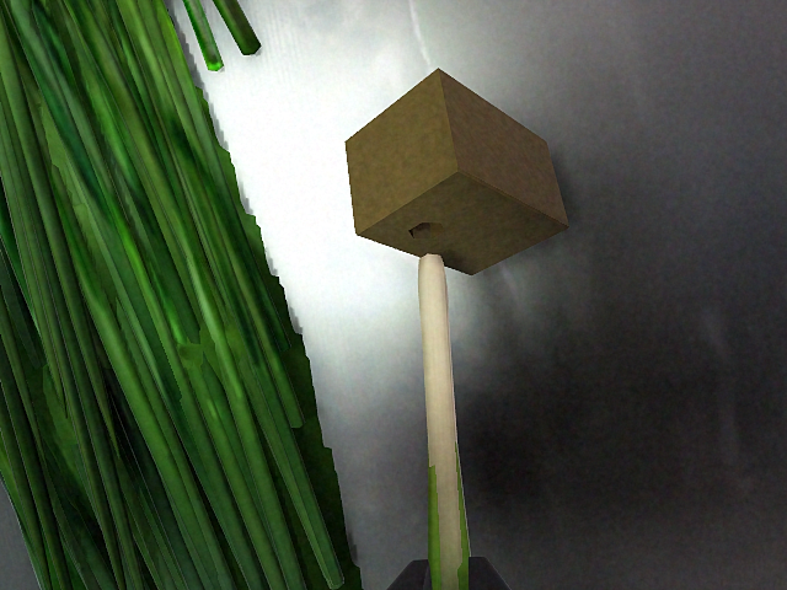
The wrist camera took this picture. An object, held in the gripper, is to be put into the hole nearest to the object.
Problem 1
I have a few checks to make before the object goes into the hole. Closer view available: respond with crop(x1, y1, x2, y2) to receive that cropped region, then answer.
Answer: crop(330, 170, 540, 380)
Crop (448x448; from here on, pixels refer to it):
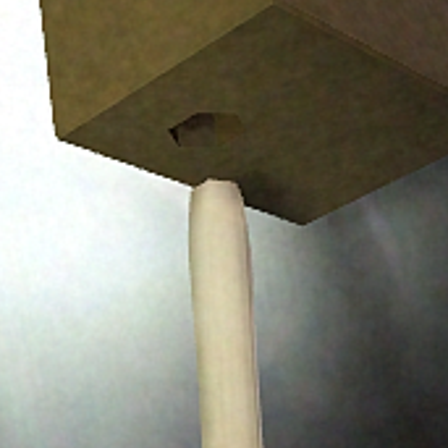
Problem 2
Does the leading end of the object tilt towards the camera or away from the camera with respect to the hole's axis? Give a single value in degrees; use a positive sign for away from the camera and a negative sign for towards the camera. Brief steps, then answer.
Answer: If it were straight, the object would be seen about 64° from end-on
It's seen about 53° from end-on
Its tail end leans 64 - 53 = 11° towards the camera, so its leading end points away from the camera
So: 11
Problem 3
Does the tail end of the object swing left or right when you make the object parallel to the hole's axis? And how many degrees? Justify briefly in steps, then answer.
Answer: Leading end at (215, 185)
20 mm back along its center line: (225, 340)
If it were straight, that would be at (243, 353)
The difference has a component of 15.2 px left
At about 9.6 px/mm, that's 15.2 / 9.6 = 1.6 mm
Its tail end leans asin(1.6 / 20) = 5° that way, so its leading end points right
So: Right, 5°
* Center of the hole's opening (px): (207, 130)
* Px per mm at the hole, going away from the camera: 4.2
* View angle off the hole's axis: 62°
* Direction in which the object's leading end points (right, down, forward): [-0.02, -0.83, 0.55]
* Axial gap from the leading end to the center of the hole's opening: 7.1 mm
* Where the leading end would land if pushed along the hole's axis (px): (206, 130)
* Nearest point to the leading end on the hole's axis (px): (216, 186)
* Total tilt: 12°
